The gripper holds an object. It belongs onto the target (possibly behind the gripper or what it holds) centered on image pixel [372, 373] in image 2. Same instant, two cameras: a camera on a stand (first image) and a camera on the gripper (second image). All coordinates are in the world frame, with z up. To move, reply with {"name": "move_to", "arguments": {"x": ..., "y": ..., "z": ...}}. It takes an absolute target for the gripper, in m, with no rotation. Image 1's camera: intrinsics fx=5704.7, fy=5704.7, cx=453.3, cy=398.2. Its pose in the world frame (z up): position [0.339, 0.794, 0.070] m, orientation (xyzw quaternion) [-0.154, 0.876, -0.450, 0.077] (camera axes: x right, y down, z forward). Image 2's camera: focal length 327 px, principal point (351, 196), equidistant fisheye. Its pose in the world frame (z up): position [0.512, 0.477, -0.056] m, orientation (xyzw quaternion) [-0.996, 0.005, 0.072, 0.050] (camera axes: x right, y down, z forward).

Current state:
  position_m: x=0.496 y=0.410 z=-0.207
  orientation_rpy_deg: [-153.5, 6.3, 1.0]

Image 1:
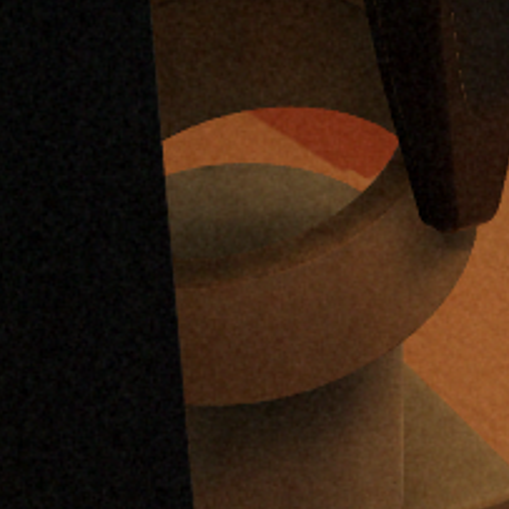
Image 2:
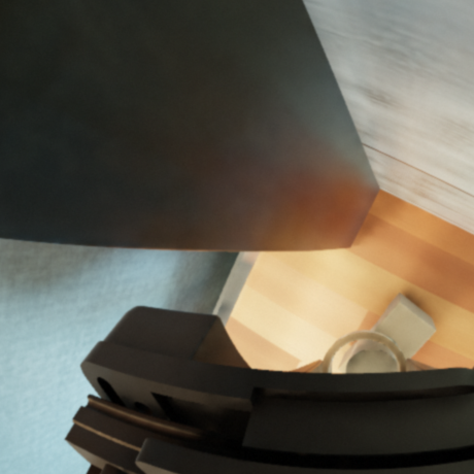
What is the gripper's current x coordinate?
0.496 m

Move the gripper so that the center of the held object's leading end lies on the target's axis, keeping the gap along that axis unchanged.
{"name": "move_to", "arguments": {"x": 0.500, "y": 0.404, "z": -0.207}}
